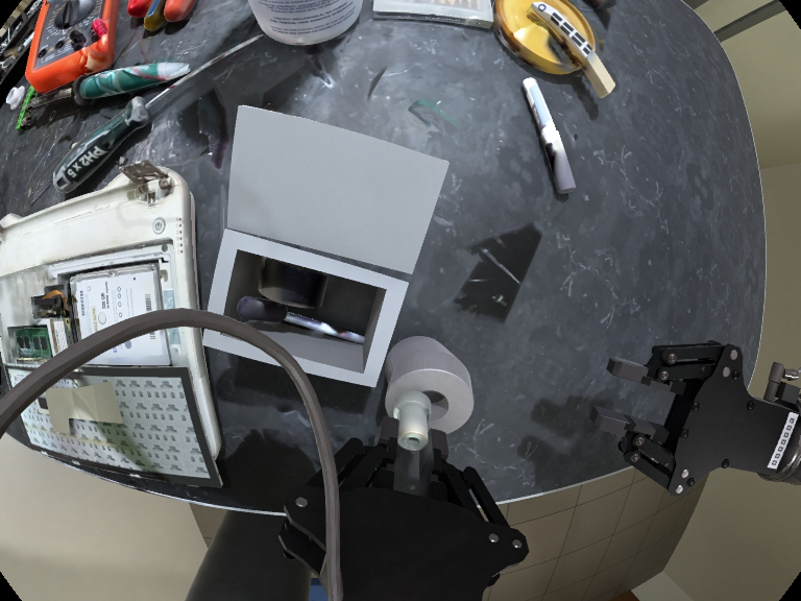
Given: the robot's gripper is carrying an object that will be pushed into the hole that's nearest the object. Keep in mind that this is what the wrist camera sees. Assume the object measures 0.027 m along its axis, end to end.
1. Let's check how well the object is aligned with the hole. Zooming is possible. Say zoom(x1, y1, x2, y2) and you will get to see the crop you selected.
zoom(340, 330, 480, 470)
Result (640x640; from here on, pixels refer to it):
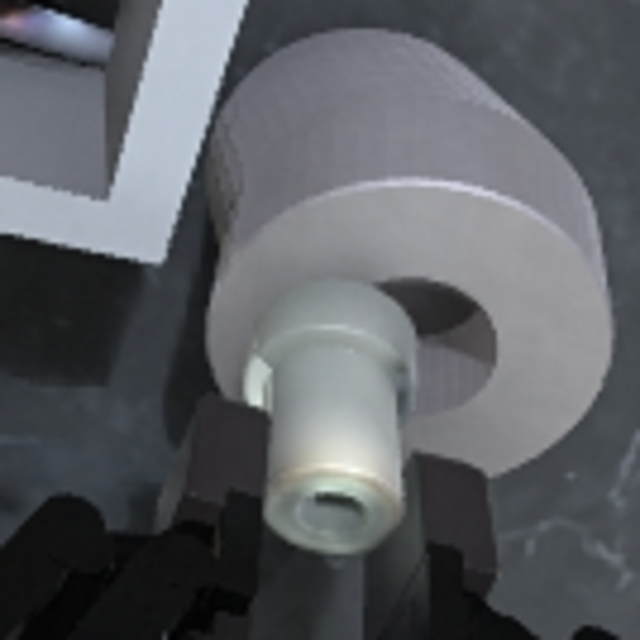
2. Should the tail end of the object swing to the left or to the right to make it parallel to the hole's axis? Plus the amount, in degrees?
Right, 1 degree
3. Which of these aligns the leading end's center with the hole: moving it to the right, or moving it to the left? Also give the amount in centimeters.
Right, 0.9 cm
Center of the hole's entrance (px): (409, 350)
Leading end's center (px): (334, 343)
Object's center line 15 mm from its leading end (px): (325, 428)
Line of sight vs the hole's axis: 40 degrees
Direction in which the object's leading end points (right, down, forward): [0.10, -0.38, 0.92]
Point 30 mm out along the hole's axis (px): (405, 528)
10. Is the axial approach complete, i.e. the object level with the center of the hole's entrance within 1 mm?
Yes
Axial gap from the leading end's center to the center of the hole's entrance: 0.0 cm
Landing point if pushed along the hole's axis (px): (334, 341)
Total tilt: 1 degree
